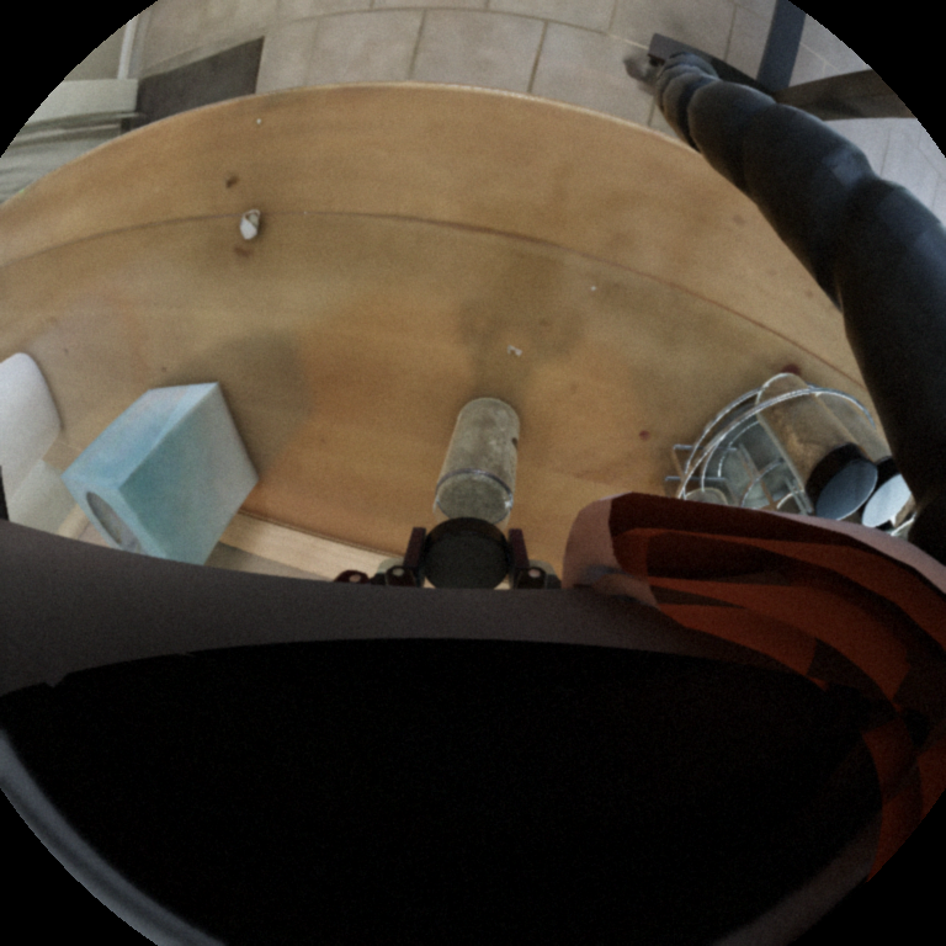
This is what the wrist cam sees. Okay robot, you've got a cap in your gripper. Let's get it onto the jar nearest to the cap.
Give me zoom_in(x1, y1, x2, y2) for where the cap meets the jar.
zoom_in(380, 450, 540, 610)
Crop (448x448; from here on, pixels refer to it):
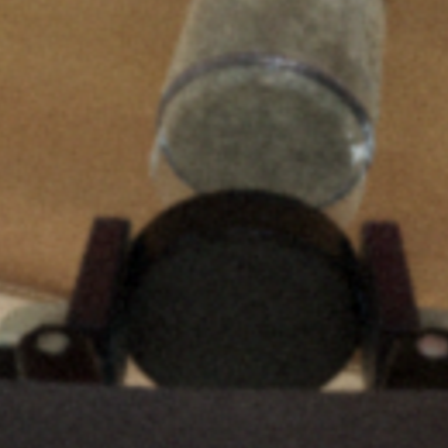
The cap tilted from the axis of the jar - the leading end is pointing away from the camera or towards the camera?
away
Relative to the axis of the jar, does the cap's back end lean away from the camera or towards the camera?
towards
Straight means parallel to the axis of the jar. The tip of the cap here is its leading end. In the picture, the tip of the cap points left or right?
left
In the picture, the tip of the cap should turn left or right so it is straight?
right
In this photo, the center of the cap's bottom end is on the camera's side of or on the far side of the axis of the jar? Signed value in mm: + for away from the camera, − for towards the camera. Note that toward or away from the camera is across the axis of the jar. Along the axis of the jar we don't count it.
12.8
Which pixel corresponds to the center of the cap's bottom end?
(241, 283)
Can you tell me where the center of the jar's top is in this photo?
(255, 183)
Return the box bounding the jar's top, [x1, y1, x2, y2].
[149, 104, 362, 252]
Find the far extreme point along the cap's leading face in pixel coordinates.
(227, 367)
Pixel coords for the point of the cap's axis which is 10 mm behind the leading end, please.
(241, 319)
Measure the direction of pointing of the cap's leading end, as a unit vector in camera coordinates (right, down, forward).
[-0.02, -0.49, 0.87]
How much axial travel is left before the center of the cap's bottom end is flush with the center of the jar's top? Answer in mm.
13.9 mm
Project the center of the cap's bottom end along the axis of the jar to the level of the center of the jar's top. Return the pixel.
(252, 228)
